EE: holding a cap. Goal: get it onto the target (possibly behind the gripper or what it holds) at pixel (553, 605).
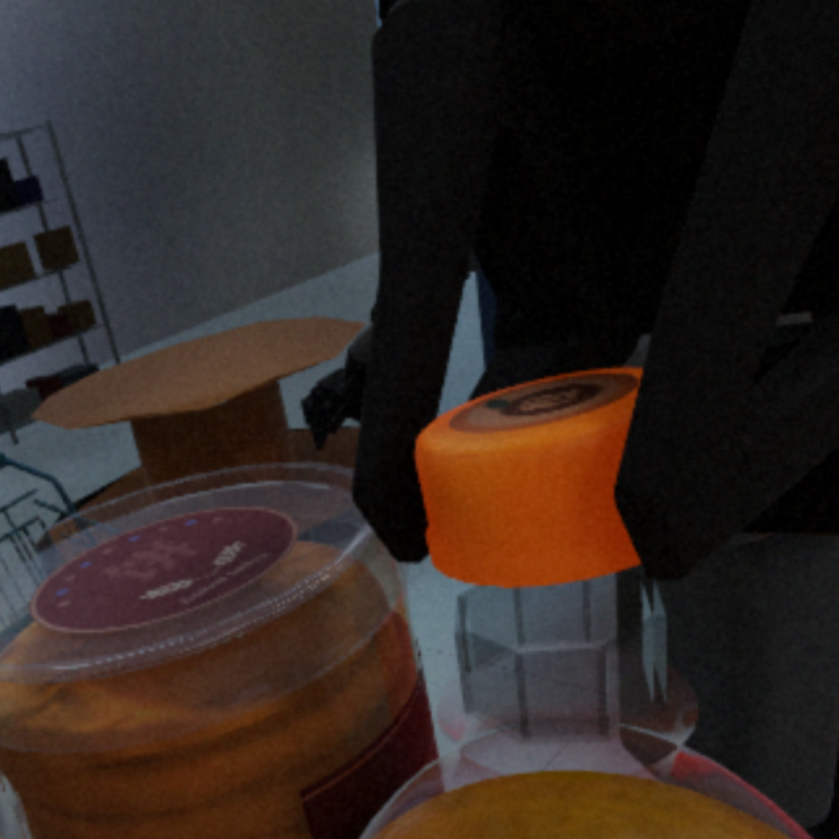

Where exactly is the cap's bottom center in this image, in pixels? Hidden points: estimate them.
(558, 531)

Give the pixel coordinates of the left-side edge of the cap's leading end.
(430, 552)

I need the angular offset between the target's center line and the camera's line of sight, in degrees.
60.8°

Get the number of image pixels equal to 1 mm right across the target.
8.4

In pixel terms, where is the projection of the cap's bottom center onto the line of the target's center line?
(549, 539)

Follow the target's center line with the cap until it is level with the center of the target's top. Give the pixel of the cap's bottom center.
(562, 596)

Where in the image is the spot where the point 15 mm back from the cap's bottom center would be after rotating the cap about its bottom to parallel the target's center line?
(551, 414)

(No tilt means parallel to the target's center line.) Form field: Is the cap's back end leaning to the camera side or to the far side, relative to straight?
The back end leans 3.4° to the far side.

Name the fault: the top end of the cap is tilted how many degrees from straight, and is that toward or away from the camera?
3.4 degrees away from the camera

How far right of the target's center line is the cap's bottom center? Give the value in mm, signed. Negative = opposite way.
1.1

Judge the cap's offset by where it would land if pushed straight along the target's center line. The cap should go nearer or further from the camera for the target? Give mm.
Nearer, 2.3 mm.

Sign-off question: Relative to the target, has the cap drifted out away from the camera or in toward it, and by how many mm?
Out away from the camera, 2.3 mm

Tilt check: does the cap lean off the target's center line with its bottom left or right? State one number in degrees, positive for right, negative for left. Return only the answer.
4.2

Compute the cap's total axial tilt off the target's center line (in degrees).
5.4°
